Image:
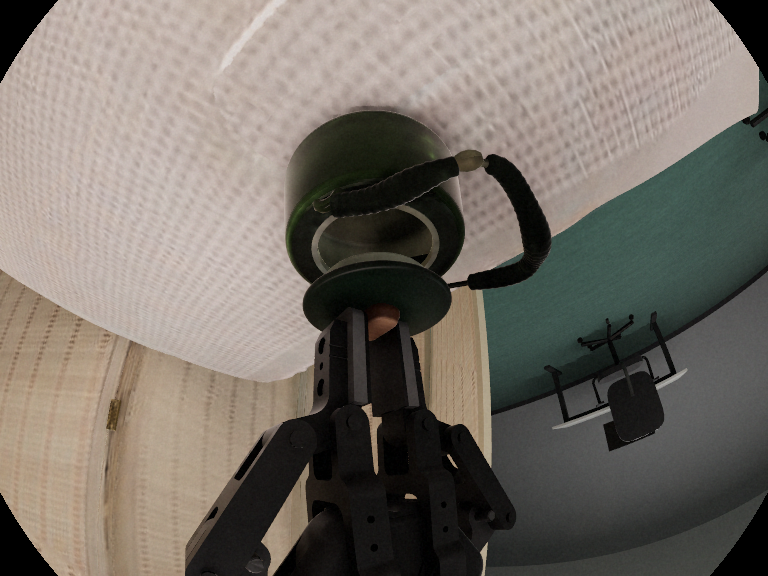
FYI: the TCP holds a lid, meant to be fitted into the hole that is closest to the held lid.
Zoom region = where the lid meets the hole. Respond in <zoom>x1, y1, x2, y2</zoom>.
<zoom>230, 140, 460, 370</zoom>
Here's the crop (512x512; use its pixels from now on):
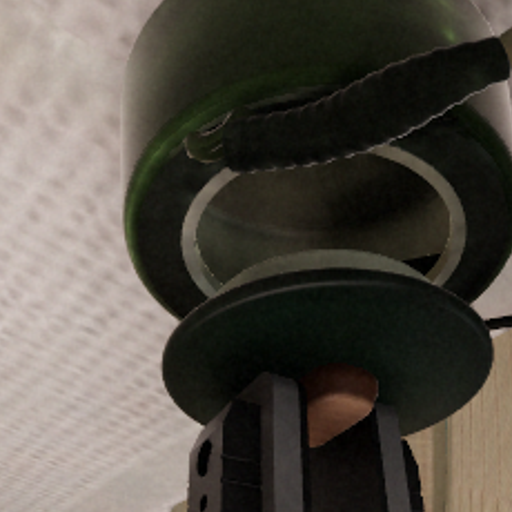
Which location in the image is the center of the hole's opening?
(325, 251)
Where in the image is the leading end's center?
(325, 325)
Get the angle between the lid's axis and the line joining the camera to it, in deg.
56
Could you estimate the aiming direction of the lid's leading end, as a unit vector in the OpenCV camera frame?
[-0.06, -0.83, 0.56]
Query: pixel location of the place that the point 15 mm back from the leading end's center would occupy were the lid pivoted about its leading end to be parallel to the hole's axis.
(329, 391)
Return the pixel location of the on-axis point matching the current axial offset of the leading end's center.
(329, 316)
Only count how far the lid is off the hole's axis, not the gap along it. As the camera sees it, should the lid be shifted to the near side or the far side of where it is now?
the near side
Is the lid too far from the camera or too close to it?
Too far from the camera, by 3 mm.
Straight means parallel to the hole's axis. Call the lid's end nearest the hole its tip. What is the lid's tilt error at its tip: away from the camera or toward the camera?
The tip is off by 2° toward the camera.
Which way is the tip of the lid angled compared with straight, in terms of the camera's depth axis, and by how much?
Toward the camera, 2°
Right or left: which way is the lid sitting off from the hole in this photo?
left
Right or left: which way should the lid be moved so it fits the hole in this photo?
right
